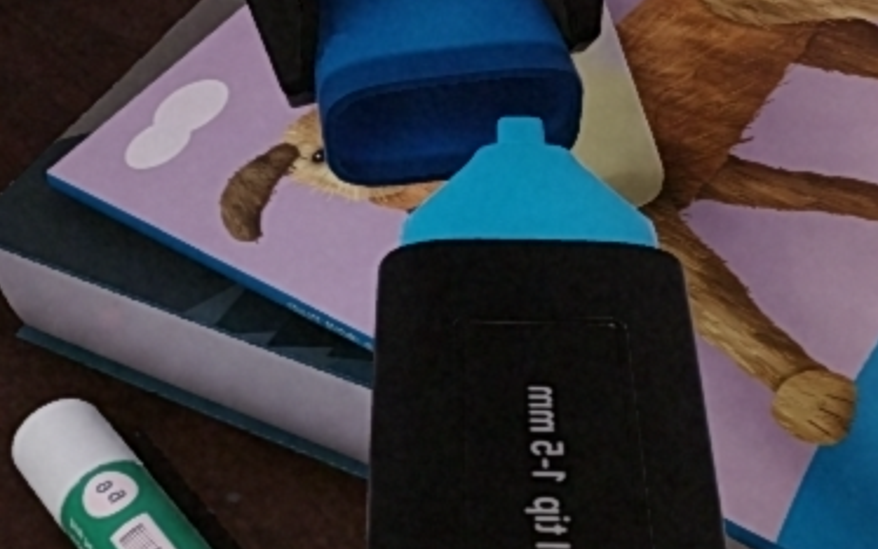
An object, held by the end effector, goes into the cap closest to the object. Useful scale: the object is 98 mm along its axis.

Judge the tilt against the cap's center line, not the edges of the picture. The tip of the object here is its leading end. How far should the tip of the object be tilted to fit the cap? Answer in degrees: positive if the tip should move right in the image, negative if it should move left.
-10°
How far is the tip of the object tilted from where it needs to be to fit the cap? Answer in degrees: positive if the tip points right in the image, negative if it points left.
+10°
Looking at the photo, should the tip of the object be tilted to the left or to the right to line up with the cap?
To the left.
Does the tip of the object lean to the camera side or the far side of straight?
It leans to the far side, by 4°.
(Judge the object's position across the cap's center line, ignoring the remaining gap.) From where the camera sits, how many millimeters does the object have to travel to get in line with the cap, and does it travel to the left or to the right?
6.4 mm, to the left
